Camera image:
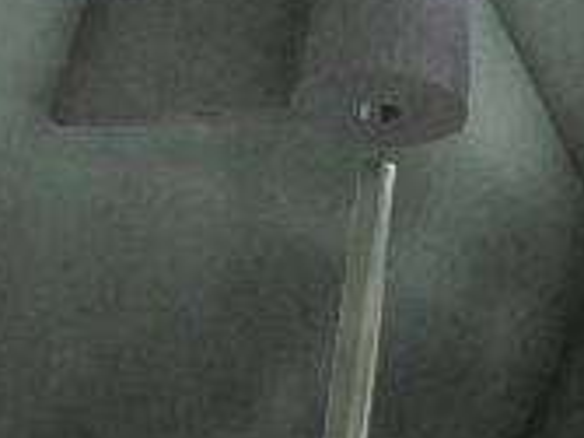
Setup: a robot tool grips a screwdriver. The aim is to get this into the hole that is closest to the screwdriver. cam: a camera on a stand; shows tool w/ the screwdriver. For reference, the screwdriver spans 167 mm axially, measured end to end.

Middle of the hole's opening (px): (378, 112)
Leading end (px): (381, 162)
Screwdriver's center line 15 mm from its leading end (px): (365, 290)
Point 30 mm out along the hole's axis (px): (353, 362)
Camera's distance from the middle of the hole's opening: 8.2 cm
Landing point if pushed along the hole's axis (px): (386, 107)
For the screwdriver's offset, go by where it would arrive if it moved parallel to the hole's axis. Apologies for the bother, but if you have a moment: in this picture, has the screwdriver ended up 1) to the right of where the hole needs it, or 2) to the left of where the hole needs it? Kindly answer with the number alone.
1
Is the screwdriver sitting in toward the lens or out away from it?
in
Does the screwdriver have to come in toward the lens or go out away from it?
out
